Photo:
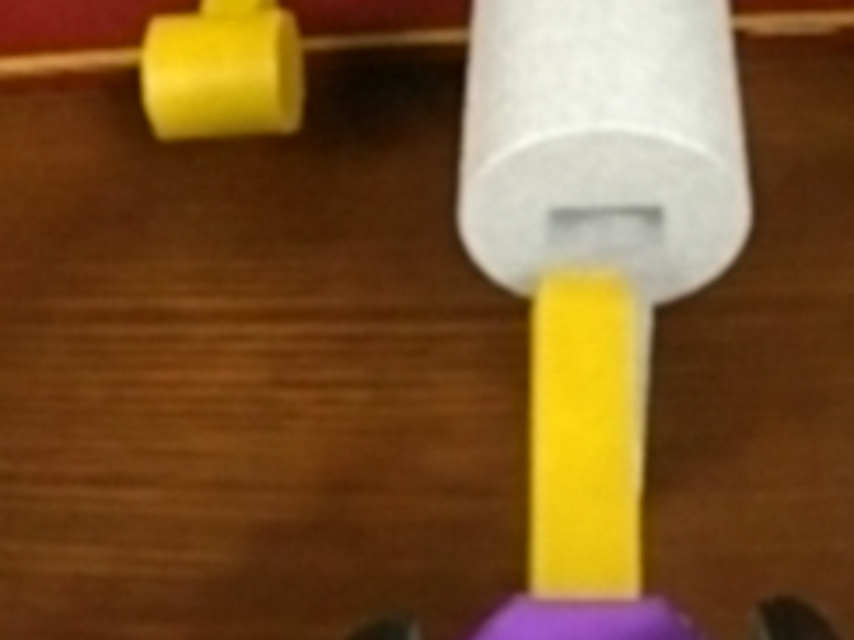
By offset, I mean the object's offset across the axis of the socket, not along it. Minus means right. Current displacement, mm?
1.9 mm

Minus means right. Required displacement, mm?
-1.9 mm

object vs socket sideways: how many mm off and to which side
1.9 mm, left

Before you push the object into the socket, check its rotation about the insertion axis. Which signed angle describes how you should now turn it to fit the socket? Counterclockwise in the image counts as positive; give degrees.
+8°

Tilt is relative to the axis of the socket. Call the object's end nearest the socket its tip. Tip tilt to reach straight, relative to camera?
13° away from the camera.
